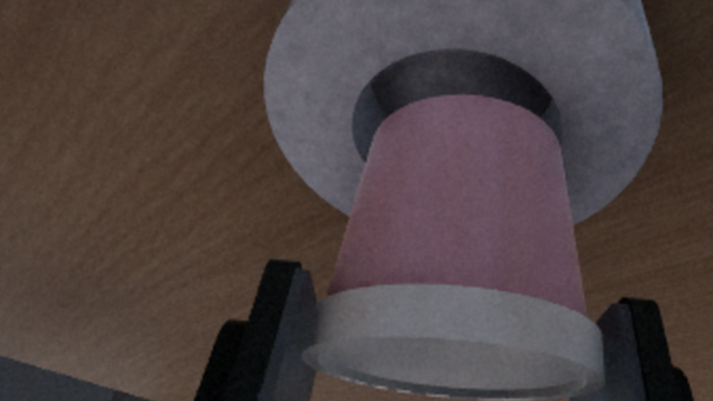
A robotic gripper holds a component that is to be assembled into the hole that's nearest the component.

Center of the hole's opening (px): (455, 142)
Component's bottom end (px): (464, 160)
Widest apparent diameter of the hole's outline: 211 px
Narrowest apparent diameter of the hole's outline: 158 px
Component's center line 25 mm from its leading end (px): (457, 257)
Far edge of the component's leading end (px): (458, 207)
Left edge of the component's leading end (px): (371, 153)
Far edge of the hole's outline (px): (449, 207)
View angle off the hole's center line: 44 degrees
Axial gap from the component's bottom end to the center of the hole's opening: 5 mm
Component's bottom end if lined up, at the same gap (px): (453, 156)
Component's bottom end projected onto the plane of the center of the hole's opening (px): (465, 146)
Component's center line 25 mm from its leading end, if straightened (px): (456, 247)

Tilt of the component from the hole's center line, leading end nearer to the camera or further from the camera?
Nearer

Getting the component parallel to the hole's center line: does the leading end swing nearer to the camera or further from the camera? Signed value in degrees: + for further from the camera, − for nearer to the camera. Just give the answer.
+9

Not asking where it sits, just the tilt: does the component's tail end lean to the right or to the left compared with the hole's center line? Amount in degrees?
1 degree right

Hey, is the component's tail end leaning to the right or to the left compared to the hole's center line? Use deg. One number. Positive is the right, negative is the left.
+1

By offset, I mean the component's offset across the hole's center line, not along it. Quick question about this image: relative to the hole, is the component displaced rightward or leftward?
It's displaced rightward.

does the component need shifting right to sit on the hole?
no

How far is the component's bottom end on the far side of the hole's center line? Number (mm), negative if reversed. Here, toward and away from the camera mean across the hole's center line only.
+1
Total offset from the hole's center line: 3 mm
